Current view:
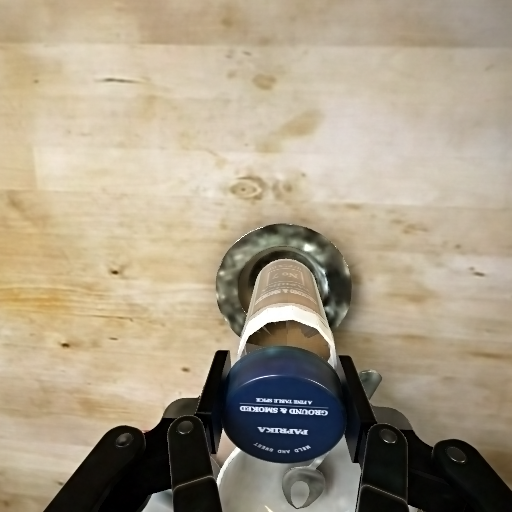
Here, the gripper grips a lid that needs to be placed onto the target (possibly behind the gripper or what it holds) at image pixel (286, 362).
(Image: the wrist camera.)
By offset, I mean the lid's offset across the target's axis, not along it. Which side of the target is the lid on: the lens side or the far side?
the far side
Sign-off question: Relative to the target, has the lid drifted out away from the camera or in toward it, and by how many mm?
Out away from the camera, 10.7 mm
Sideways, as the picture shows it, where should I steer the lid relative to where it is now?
Further right
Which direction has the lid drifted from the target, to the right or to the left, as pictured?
It has drifted to the left.
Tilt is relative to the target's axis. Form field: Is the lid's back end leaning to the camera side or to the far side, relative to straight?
The back end leans 10.0° to the far side.
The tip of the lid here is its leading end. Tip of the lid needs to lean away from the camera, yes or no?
Yes
